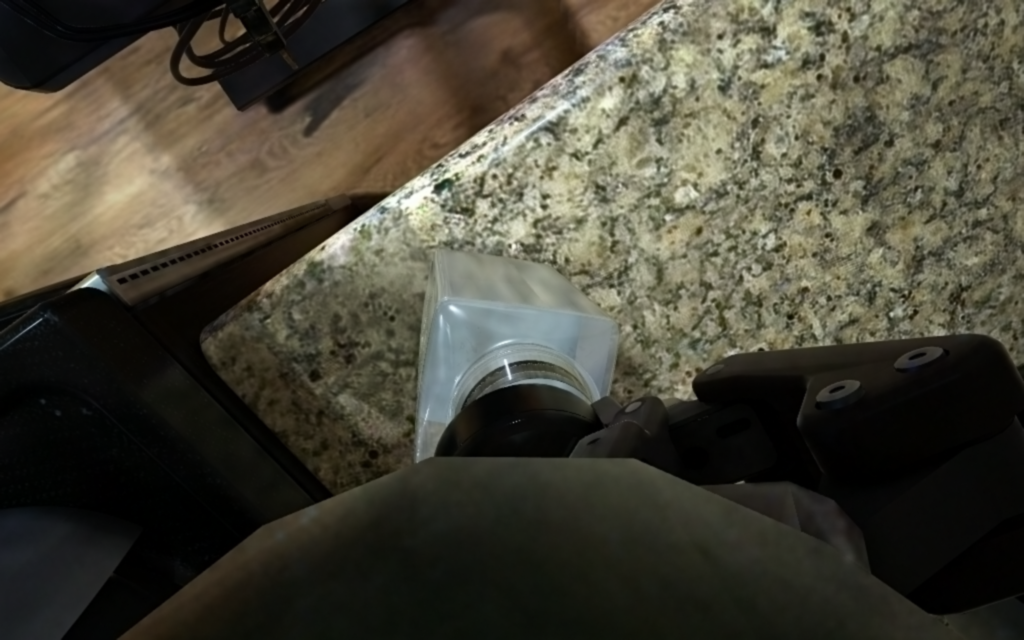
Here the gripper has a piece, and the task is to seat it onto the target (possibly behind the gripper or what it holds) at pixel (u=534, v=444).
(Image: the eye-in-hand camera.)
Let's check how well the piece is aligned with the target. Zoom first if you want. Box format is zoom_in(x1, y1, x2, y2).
zoom_in(380, 280, 710, 610)
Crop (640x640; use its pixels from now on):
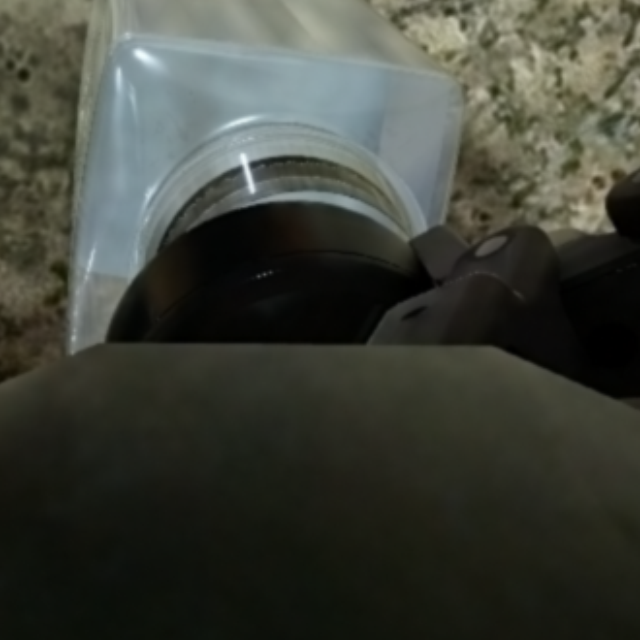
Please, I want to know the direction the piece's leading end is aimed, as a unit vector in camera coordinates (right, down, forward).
[-0.18, -0.33, 0.93]
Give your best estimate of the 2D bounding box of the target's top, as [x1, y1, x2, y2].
[152, 182, 439, 445]
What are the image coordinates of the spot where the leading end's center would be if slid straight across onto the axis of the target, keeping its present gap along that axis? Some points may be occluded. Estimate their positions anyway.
(311, 351)
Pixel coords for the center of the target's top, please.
(298, 318)
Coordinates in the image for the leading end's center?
(277, 356)
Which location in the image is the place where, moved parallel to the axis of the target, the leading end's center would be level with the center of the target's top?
(266, 322)
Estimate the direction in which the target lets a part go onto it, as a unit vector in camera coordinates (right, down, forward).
[-0.14, -0.27, 0.95]
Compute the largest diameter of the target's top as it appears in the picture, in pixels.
293
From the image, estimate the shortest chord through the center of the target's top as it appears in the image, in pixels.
257
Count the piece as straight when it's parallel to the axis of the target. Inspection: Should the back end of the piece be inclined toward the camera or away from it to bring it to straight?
The back end should be inclined 4° toward the camera.
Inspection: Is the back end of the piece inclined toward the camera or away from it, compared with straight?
The back end is inclined 4° away from the camera.
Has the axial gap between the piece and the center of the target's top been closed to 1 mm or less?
no
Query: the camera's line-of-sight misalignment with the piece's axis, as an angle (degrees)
36
